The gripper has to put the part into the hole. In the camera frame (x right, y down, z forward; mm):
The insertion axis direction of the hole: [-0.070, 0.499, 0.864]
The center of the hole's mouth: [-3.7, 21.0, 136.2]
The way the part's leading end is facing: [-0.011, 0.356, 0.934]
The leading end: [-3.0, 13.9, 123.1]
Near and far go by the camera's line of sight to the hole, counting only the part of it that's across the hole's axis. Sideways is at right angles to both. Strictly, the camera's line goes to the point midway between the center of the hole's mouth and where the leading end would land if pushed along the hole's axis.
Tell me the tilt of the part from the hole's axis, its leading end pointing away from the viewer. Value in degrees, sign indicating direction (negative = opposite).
+9.5

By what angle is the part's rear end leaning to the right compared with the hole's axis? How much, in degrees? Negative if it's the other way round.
-2.4

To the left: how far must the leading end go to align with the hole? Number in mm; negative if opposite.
0
